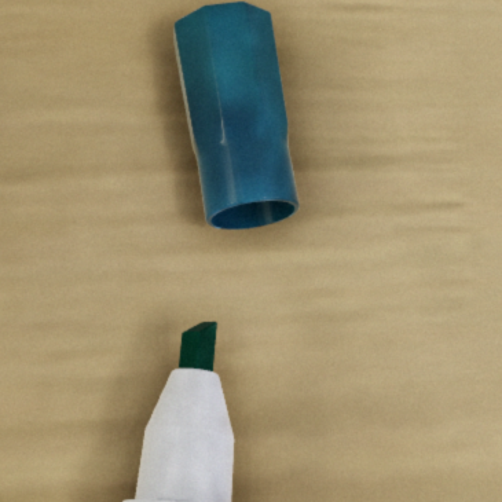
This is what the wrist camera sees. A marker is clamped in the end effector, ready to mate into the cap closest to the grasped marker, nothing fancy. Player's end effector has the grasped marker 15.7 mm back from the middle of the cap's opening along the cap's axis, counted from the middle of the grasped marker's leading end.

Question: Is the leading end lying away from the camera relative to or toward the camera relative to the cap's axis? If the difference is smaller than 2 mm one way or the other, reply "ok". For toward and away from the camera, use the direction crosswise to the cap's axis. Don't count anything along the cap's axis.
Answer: Toward
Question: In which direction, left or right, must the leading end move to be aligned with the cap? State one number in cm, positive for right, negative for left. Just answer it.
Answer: 0.9
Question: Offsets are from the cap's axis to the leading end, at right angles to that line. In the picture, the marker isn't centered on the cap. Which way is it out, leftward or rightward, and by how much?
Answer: Leftward, 9 mm
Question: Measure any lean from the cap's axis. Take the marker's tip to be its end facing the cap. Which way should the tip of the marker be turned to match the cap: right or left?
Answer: Left
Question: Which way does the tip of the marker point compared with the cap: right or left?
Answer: Right
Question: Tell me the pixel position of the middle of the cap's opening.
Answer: (253, 215)
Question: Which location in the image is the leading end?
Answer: (204, 319)
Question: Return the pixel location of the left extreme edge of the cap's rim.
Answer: (211, 221)
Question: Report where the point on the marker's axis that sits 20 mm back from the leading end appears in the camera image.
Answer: (189, 471)
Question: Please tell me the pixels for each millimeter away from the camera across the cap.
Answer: 1.9
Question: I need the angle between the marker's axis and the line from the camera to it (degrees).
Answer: 77°
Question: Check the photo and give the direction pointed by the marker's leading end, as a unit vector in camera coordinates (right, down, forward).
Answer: [0.10, -0.86, 0.49]
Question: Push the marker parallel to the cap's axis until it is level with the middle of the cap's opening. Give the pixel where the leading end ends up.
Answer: (189, 212)
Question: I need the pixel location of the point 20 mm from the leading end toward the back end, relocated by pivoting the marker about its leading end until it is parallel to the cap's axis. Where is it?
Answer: (225, 471)
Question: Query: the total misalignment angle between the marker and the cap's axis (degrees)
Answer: 14°
